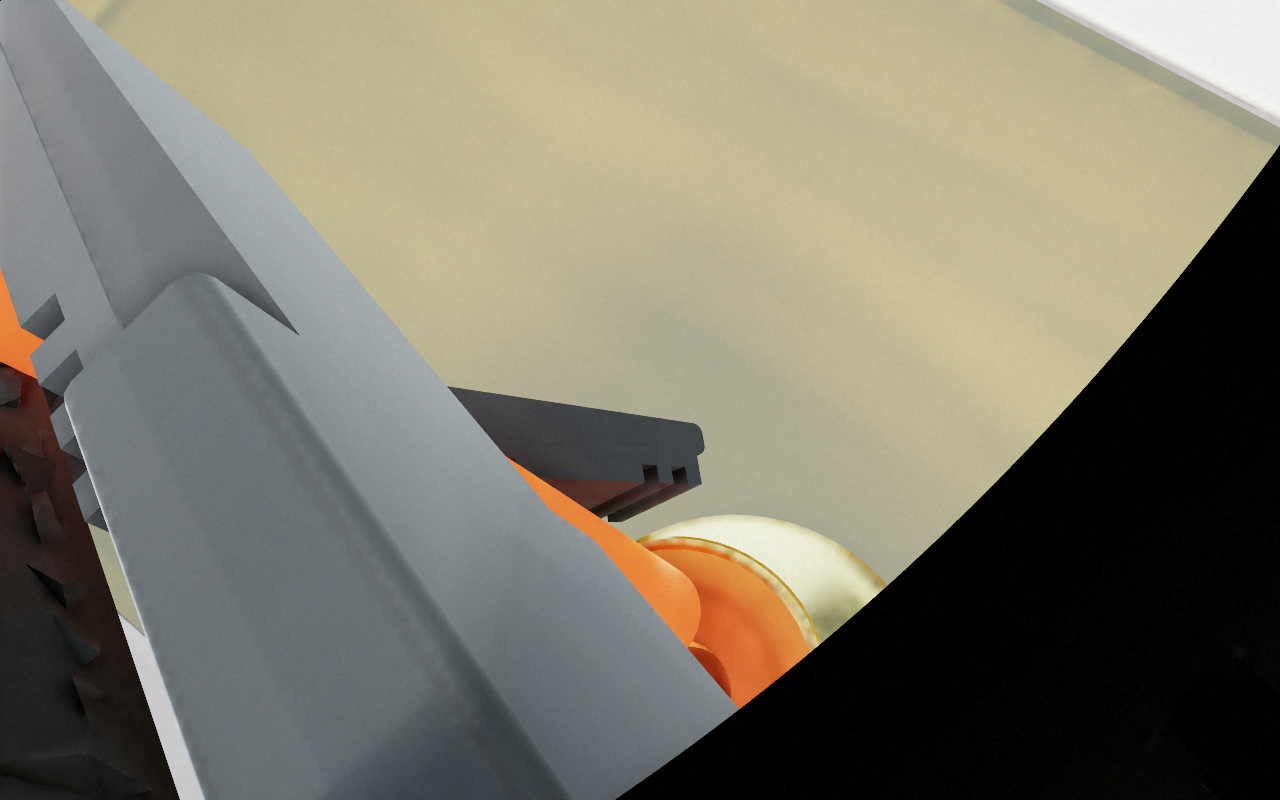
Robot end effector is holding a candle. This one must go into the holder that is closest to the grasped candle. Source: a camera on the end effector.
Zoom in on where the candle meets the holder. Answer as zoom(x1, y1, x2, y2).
zoom(490, 130, 1160, 800)
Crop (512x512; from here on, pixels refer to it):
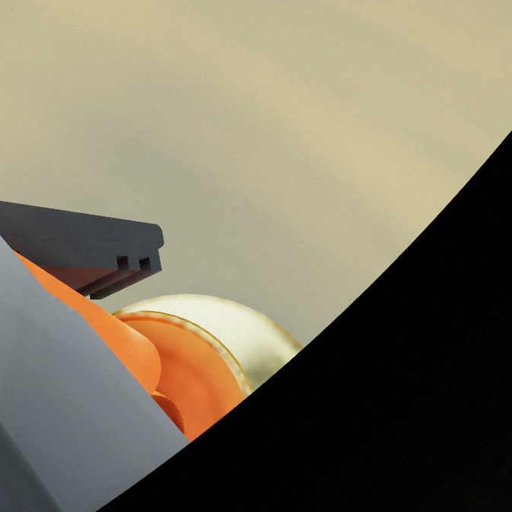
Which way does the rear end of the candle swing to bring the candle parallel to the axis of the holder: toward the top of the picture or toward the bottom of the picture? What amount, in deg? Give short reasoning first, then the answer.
Leading end at (127, 372)
10 mm back along its center line: (97, 355)
If it were straight, that would be at (115, 364)
The difference has a component of 9.4 px toward the top of the picture
At about 7.32 px/mm, that's 9.4 / 7.32 = 1.3 mm
Its rear end leans asin(1.3 / 10) = 7° that way, so its leading end points toward the bottom of the picture
Final answer: down, 7°
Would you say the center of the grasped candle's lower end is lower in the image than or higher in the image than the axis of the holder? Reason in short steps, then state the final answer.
Leading end at (127, 372), holder at (138, 428)
Gap along the axis ≈ 1.9 mm
Pushed straight in, it lands at (129, 374)
Its miss has a component of 54.8 px toward the top of the picture
Scale that way ≈ 6.91 px/mm
Offset = 54.8 / 6.91 = 7.9 mm
Final answer: higher
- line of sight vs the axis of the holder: 9°
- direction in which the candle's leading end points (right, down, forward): [0.43, 0.38, 0.82]
